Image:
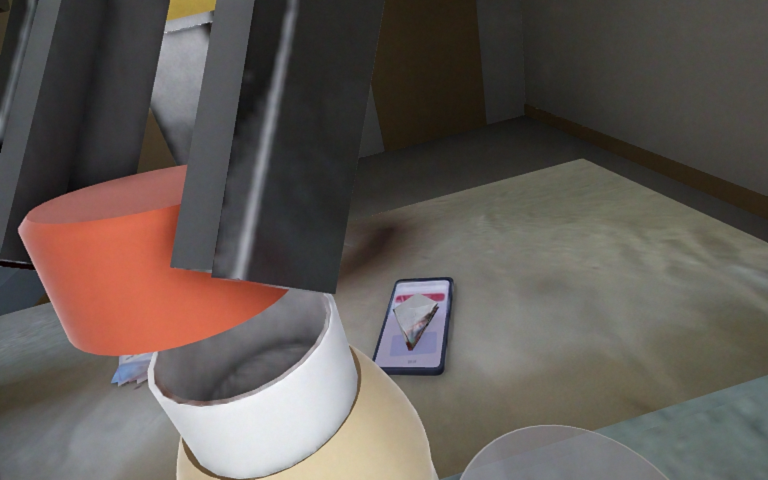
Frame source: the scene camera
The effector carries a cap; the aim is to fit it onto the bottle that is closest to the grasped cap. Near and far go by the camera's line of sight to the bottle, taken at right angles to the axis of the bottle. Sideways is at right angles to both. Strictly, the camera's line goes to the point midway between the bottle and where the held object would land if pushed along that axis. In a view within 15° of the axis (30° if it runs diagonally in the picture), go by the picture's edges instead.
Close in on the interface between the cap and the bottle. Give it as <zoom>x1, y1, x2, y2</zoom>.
<zoom>0, 50, 430, 480</zoom>
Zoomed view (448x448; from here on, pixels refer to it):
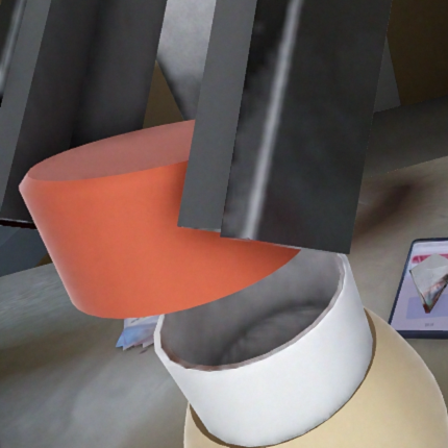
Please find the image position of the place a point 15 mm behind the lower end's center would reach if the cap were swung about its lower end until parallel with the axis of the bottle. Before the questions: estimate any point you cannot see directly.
[163, 175]
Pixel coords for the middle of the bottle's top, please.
[255, 293]
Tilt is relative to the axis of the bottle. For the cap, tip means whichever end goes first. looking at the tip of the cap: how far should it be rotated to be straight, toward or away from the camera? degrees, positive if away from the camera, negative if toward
+4°
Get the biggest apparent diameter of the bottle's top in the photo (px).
213
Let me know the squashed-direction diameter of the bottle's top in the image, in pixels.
113
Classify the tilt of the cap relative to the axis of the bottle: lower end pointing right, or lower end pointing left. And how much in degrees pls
8° left
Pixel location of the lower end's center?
[200, 248]
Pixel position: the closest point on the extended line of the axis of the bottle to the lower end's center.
[234, 250]
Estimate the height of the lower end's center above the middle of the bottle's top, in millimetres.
10
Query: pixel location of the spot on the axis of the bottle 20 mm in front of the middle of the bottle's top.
[211, 201]
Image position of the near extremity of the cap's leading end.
[222, 297]
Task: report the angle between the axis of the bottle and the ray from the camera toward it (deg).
56
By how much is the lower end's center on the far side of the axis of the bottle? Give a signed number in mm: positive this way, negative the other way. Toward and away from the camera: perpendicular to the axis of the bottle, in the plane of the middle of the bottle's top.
6
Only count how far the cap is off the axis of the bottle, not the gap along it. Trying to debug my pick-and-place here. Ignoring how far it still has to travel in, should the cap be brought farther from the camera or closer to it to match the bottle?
Closer
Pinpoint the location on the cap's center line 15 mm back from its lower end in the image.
[175, 169]
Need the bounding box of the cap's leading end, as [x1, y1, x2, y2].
[71, 204, 311, 317]
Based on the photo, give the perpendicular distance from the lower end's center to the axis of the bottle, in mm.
8
